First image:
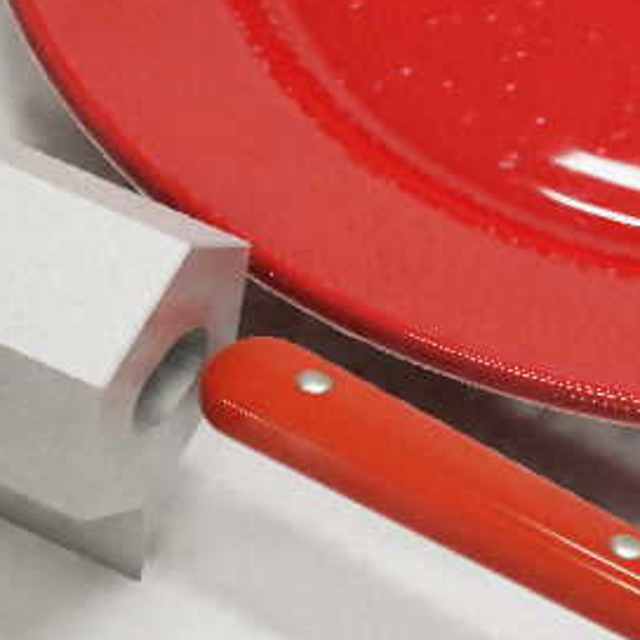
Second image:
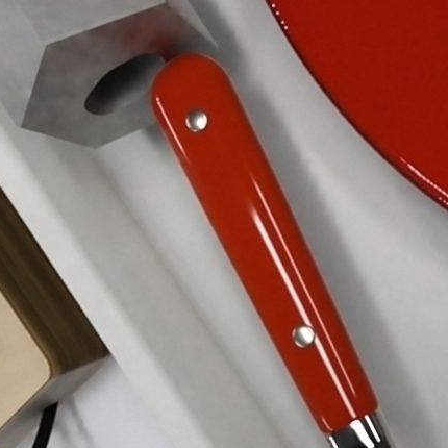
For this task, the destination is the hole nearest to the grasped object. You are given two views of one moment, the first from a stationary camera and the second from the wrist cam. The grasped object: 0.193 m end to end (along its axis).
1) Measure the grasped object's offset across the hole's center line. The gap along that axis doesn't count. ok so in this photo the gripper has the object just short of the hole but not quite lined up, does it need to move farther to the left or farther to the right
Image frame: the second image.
farther to the left
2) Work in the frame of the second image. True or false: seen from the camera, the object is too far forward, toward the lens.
False
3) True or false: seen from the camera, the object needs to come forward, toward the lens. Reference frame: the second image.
True
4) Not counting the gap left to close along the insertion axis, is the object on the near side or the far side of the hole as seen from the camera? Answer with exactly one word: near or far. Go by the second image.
far
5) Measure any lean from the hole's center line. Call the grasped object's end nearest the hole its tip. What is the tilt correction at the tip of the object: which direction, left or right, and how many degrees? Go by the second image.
Left, 7°
